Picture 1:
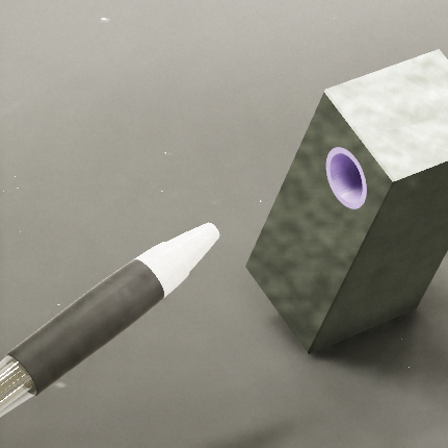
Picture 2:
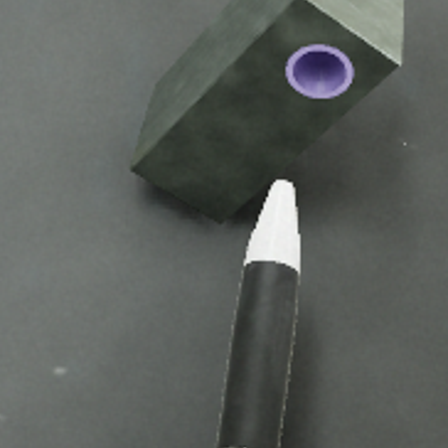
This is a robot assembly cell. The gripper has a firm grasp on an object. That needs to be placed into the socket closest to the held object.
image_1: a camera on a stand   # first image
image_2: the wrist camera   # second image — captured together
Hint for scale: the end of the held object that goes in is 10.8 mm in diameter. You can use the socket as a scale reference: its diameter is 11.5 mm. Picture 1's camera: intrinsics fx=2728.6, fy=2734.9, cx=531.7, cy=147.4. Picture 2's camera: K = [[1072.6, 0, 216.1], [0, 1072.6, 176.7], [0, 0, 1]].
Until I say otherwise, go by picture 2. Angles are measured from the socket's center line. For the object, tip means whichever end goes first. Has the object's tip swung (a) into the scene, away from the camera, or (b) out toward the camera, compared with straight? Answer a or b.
b
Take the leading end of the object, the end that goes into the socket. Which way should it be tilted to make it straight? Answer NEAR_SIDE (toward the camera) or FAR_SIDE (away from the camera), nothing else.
FAR_SIDE
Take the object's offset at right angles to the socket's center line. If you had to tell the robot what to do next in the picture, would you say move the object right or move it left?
I'd say move it right.
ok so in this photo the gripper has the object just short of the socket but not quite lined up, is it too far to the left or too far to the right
too far to the left
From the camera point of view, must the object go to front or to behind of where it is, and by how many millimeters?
To front, 2.7 mm
